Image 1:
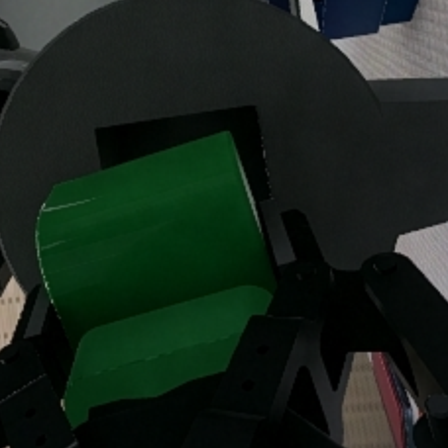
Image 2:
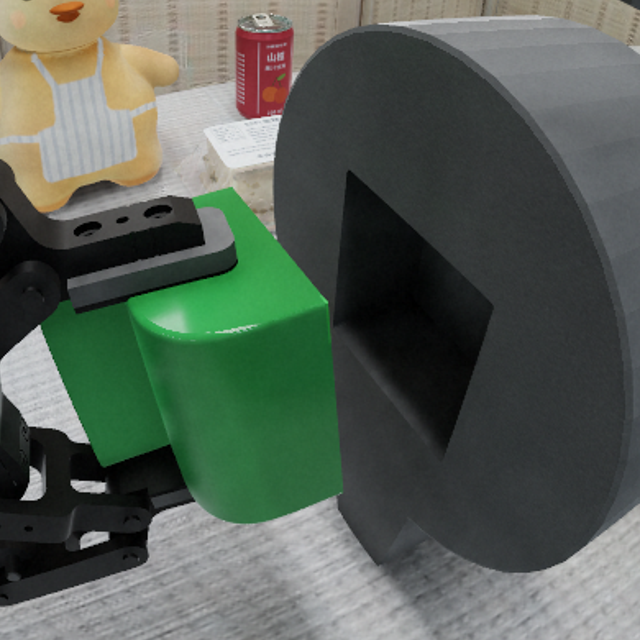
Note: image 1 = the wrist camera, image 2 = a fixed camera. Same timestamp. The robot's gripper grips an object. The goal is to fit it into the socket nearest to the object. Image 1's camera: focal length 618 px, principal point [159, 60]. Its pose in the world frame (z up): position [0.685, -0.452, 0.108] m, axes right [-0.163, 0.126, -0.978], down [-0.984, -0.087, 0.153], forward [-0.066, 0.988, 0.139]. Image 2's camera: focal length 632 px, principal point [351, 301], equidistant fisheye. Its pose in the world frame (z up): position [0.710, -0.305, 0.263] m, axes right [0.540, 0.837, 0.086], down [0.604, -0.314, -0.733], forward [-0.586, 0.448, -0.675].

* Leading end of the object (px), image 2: [284, 336]
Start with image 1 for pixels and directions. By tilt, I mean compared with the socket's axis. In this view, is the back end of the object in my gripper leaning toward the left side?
No
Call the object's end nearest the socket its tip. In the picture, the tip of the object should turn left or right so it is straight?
right
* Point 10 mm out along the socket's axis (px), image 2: [367, 330]
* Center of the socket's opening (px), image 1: [187, 195]
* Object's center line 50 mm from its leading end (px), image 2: [103, 398]
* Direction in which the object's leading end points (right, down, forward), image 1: [0.05, -0.17, 0.98]
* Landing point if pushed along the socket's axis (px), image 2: [389, 299]
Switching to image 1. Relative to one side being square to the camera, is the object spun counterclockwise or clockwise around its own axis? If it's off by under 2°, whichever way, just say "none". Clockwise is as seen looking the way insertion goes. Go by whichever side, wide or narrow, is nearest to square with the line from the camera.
Counterclockwise
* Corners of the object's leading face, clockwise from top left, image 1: [51, 185], [229, 129], [286, 297], [114, 346]
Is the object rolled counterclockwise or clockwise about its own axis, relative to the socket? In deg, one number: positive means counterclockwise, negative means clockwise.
9
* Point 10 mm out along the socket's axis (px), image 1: [185, 204]
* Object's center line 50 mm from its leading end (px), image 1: [163, 329]
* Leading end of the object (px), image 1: [170, 242]
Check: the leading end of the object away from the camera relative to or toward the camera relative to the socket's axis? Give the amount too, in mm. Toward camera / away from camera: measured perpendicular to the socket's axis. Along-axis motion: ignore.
Away, 5.7 mm
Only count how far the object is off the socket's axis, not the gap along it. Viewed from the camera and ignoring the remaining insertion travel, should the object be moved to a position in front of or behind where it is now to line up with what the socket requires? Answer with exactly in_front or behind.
in_front
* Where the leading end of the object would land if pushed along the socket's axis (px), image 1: [178, 207]
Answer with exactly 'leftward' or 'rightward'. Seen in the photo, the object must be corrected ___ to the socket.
rightward
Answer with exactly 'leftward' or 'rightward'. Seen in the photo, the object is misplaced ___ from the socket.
leftward
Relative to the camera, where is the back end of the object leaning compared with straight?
Away from the camera
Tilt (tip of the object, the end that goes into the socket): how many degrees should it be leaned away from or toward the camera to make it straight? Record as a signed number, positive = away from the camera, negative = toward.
2°
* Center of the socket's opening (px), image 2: [396, 319]
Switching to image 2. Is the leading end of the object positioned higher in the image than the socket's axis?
Yes
